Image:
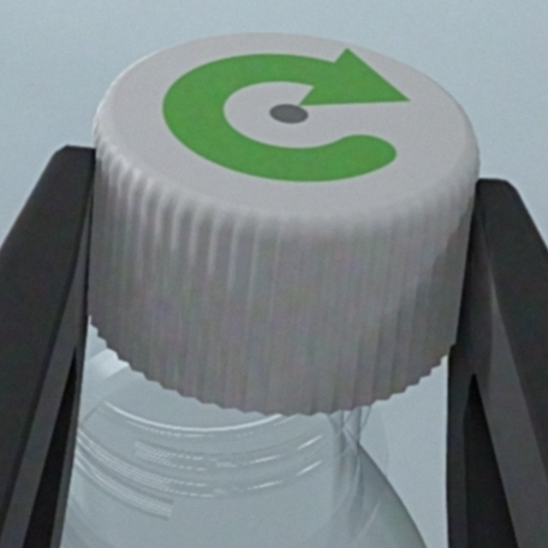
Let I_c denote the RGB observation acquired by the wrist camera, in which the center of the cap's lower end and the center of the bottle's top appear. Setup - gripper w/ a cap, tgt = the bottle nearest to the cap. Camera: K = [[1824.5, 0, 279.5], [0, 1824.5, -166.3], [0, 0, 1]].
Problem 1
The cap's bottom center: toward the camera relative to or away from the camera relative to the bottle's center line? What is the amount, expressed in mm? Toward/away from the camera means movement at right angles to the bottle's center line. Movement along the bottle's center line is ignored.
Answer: 2.5 mm toward
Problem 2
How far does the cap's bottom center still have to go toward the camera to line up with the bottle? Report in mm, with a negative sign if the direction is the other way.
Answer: -2.5
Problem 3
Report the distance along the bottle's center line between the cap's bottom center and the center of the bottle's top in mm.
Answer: 4.9 mm
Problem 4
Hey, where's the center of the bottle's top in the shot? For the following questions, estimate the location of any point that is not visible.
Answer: [206, 313]
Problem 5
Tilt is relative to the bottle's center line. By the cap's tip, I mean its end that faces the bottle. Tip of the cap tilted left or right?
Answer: Left
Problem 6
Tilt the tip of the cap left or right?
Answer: Right
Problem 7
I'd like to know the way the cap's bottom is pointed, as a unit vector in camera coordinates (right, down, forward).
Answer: [-0.08, 0.93, 0.35]
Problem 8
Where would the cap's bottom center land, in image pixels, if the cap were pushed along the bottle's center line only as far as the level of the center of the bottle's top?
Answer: [271, 335]
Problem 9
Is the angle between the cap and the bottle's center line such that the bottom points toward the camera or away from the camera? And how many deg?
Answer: 9° toward
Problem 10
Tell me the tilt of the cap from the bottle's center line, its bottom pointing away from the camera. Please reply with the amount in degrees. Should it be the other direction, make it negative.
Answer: -9
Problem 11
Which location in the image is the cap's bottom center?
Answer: [271, 292]
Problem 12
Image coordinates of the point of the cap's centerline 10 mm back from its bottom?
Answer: [281, 188]
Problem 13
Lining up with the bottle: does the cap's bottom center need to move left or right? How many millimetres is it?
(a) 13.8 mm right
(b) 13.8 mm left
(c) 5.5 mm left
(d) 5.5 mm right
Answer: c
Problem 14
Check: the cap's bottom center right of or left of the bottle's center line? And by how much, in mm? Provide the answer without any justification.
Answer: 5.5 mm right
